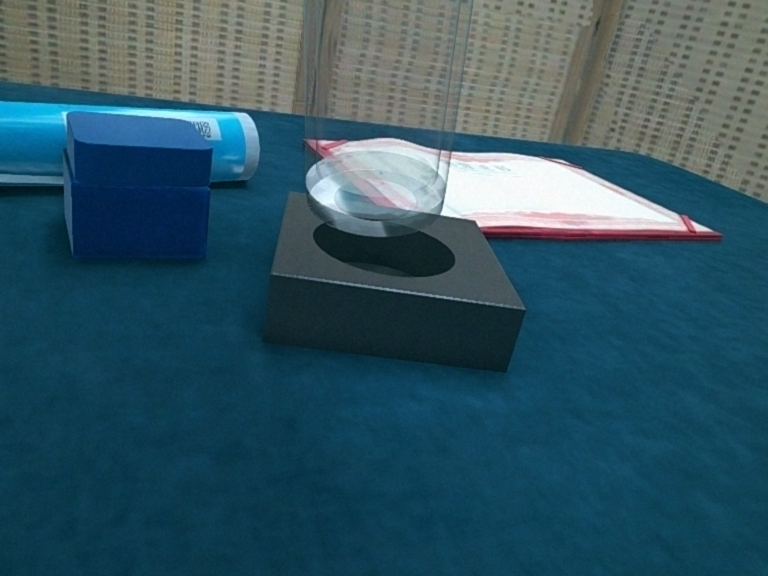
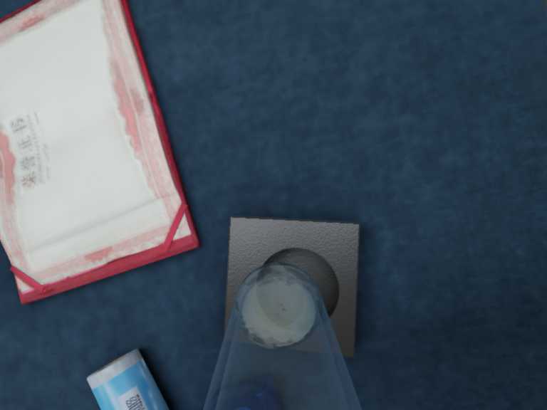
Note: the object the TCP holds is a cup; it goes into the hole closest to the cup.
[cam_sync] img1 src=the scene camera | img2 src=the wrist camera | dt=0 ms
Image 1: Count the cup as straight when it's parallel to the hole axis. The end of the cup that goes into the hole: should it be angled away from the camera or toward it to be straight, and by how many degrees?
Toward the camera, 13°
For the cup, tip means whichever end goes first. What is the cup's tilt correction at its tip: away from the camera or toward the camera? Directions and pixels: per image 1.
The tip needs 13° toward the camera.
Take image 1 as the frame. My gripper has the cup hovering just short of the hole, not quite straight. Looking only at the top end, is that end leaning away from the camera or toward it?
Toward the camera.
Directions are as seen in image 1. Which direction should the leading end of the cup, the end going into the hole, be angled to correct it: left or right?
left
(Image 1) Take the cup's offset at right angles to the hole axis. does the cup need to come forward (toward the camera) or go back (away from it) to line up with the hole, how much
forward, 10.6 mm
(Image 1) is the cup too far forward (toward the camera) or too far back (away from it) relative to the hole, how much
too far back, 10.6 mm
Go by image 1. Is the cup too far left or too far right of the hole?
left
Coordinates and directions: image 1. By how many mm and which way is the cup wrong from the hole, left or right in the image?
8.9 mm left
